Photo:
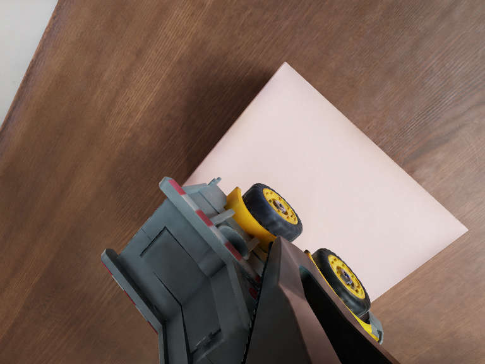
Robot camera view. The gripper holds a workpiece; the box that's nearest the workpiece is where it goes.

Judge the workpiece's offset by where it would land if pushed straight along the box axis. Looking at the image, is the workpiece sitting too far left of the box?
Yes

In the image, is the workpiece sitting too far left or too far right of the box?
Left

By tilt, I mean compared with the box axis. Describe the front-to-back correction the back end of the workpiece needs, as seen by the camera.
Leaning away from the camera

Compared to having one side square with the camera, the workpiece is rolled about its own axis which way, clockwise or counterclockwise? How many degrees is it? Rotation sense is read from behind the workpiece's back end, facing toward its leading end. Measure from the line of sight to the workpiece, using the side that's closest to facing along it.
clockwise, 14°

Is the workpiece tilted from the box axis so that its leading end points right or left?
right

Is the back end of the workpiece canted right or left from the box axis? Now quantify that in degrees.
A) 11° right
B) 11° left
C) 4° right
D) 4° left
B

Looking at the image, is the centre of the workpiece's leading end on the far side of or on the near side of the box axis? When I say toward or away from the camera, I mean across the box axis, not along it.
near side

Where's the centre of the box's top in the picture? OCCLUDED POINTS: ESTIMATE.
[290, 231]

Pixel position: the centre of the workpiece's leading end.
[274, 267]

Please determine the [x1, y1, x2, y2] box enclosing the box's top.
[143, 60, 470, 360]

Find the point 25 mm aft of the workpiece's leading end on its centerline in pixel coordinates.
[261, 287]

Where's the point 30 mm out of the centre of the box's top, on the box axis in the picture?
[289, 248]

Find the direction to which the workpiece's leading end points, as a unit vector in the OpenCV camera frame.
[0.35, -0.10, 0.93]

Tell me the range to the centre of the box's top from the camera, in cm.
24.1 cm

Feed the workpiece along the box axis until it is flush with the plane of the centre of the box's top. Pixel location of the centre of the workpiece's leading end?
[280, 213]

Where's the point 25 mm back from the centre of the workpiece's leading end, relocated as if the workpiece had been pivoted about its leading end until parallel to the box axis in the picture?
[270, 296]
